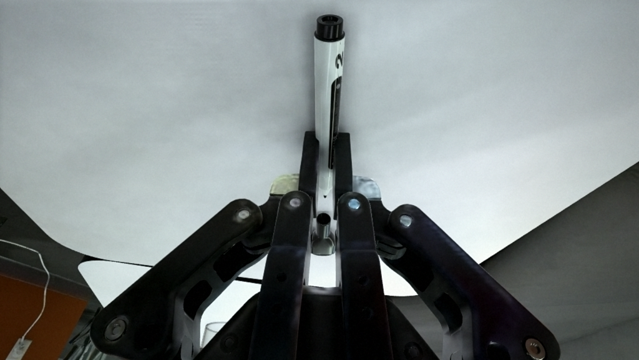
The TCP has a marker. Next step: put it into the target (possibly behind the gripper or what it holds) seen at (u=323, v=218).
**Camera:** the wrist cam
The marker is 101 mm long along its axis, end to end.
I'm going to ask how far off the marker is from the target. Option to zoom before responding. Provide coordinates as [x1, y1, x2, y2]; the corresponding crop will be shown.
[270, 150, 370, 250]
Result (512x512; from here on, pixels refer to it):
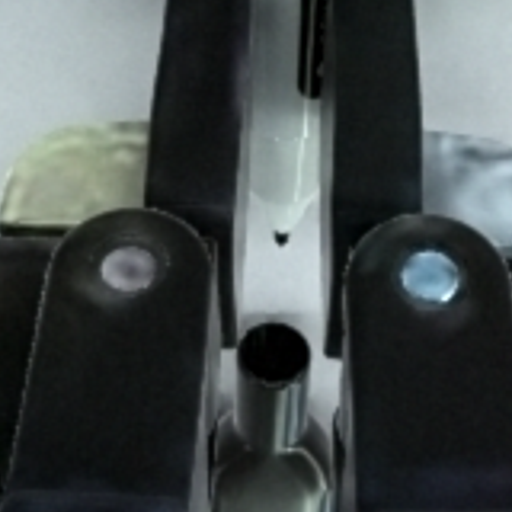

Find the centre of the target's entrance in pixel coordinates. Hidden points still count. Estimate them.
(273, 352)

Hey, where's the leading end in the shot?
(281, 248)

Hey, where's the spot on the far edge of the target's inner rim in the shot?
(275, 324)

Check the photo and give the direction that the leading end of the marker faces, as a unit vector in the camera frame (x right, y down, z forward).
[0.00, 0.64, 0.77]

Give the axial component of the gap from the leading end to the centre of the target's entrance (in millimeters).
25.2

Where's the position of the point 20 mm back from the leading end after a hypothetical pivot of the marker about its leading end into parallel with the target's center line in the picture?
(286, 136)

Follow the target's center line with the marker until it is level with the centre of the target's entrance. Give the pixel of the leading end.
(275, 364)

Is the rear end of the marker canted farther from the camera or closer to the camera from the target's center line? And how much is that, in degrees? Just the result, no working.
1° closer

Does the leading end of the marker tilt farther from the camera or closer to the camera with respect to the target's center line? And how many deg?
1° farther

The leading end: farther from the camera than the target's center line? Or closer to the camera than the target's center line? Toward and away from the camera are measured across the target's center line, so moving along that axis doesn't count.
Closer

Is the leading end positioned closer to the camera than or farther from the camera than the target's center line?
Closer

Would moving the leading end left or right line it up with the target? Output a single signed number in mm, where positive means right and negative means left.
-0.3
